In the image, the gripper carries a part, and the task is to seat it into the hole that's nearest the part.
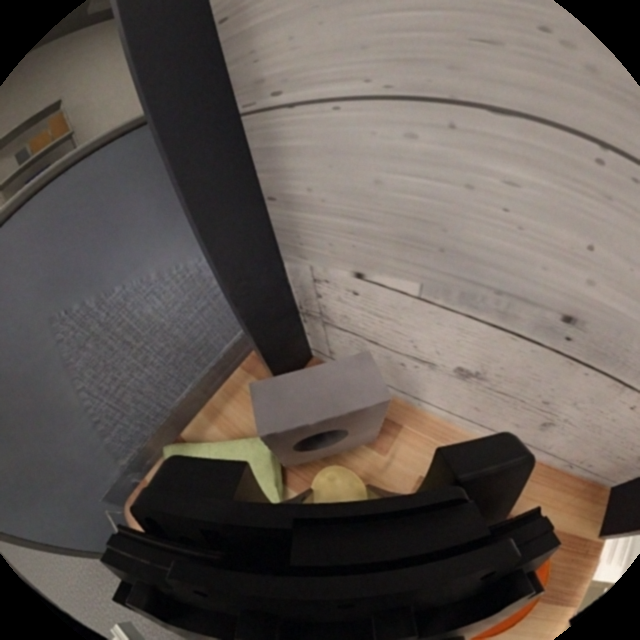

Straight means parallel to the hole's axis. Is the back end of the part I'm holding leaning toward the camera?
No.
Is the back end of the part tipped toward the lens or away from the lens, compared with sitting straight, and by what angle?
Away from the lens, 6°
